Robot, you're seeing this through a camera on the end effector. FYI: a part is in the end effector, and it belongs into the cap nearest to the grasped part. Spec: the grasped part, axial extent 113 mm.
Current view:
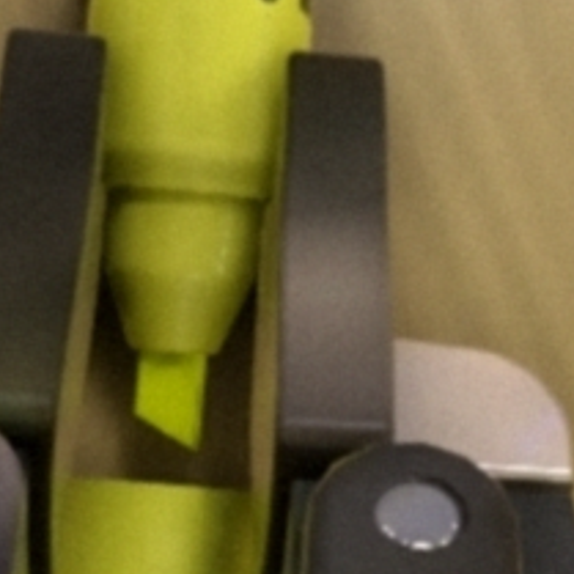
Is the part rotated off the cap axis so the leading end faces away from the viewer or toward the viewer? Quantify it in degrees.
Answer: away, 8°
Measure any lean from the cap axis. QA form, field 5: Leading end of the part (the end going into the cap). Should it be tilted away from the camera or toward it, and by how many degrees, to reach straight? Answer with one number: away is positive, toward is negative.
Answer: -8°
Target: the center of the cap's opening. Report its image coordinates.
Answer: (164, 485)
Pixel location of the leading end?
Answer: (177, 447)
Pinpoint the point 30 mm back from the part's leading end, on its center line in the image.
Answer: (209, 58)
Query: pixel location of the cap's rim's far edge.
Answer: (164, 485)
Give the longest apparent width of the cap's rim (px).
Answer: 173 px
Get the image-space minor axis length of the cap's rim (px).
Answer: 1 px
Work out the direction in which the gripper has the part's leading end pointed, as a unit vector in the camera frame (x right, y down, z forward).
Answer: [-0.09, 0.99, 0.06]
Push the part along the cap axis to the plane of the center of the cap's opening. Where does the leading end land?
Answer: (174, 486)
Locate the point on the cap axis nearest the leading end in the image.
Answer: (168, 445)
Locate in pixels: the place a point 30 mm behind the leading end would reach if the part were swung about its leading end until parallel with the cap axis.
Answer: (210, 67)
